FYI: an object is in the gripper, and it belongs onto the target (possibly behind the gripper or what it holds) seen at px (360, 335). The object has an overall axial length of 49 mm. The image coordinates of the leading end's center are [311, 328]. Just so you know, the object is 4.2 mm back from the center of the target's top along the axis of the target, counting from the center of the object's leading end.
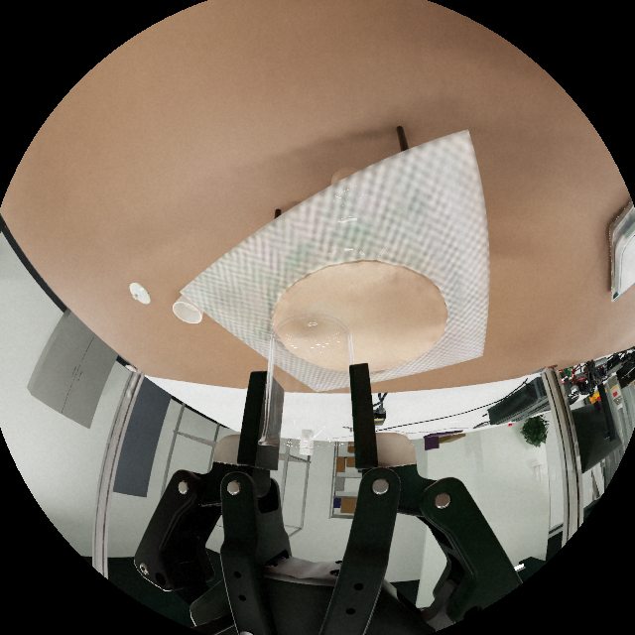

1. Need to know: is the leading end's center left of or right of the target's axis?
left
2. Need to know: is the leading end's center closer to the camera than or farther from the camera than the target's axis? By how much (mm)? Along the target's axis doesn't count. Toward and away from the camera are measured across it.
closer, 9.3 mm
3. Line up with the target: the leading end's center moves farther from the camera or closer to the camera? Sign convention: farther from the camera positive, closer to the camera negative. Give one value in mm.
9.3
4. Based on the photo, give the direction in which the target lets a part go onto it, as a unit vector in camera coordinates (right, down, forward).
[0.09, -0.78, 0.63]
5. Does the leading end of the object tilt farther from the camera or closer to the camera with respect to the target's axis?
closer
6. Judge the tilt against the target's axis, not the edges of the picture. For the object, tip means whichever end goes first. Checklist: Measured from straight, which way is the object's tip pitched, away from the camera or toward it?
The tip is pitched 7° toward the camera.
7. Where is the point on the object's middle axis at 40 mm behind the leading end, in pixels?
[311, 422]
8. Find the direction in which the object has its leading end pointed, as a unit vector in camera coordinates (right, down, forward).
[-0.01, -0.84, 0.54]
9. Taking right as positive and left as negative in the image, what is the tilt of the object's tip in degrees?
-5°
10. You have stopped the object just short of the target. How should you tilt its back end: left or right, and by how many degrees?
Left, 5°
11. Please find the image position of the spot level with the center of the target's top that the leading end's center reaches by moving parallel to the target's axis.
[312, 321]
